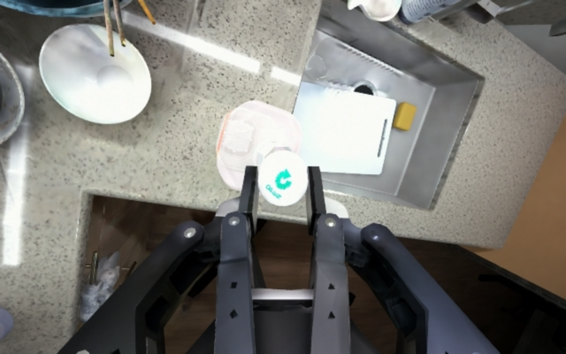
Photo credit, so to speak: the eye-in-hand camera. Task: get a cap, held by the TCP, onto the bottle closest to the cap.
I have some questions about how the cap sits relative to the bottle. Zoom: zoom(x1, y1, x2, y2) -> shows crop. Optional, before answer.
zoom(220, 110, 320, 210)
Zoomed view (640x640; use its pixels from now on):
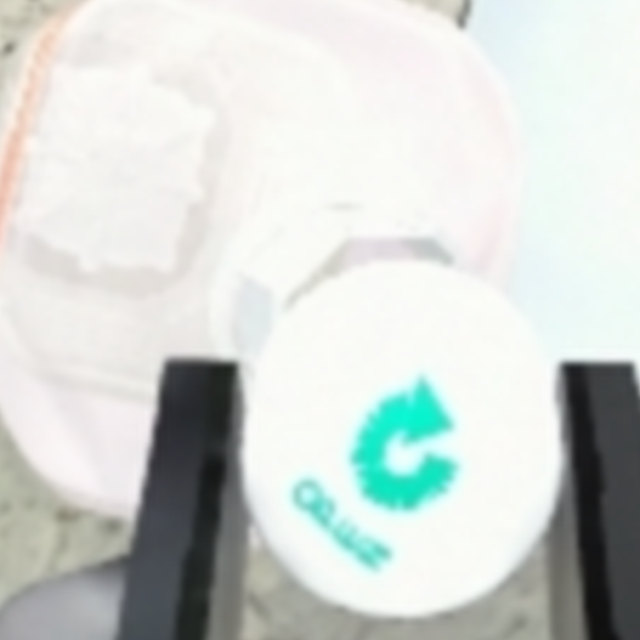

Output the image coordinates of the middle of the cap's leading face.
(403, 413)

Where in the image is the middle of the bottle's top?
(386, 339)

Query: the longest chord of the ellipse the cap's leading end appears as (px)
303

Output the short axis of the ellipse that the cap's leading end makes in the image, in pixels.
295

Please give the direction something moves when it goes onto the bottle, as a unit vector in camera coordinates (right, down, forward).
[-0.29, -0.24, 0.93]

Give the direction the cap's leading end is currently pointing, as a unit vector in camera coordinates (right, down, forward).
[-0.01, -0.24, 0.97]

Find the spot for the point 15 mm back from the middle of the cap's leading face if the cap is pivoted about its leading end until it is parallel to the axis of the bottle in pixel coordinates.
(448, 448)

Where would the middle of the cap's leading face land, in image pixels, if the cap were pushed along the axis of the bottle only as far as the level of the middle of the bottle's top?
(382, 397)

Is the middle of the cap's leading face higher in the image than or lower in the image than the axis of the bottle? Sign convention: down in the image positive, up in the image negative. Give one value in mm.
+6.7

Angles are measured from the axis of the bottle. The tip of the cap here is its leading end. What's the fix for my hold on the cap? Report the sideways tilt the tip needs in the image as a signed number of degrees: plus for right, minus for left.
-17°

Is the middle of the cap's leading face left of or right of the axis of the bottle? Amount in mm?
0.5 mm left

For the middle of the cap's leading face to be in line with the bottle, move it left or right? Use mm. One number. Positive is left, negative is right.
-0.5
